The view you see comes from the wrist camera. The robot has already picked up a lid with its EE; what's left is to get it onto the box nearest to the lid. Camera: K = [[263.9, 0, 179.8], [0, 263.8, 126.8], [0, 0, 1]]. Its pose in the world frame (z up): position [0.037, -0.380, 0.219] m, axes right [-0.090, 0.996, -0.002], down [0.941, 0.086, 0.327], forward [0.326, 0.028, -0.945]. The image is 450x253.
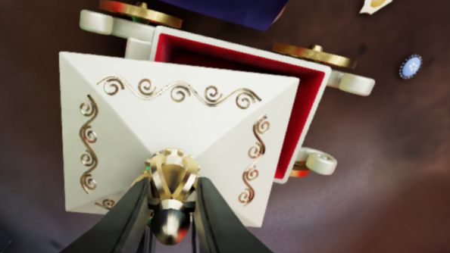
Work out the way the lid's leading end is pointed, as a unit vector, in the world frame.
[-0.01, -0.02, -1.00]
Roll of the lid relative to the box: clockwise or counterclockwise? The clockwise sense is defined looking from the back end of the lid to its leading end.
Counterclockwise
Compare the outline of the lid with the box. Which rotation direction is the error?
Counterclockwise
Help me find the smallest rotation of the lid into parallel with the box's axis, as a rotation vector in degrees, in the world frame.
[1, -1, 0]
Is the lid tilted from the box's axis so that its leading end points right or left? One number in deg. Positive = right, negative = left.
-0.6
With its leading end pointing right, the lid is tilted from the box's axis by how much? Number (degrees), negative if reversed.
-0.6
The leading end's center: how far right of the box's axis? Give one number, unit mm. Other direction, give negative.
-30
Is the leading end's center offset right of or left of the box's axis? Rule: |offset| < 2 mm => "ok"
Left
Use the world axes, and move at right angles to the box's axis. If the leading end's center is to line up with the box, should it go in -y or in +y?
+y
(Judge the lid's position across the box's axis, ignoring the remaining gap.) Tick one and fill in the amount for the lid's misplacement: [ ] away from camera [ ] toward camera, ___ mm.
Away from camera, 4 mm
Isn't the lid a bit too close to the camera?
No
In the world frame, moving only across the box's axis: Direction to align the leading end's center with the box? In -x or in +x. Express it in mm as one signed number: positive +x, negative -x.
-14
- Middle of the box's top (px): (227, 112)
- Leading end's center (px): (172, 147)
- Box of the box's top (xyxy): [130, 23, 334, 185]
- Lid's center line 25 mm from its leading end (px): (171, 175)
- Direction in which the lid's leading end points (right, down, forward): [-0.01, -0.34, 0.94]
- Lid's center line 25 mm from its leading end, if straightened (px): (170, 174)
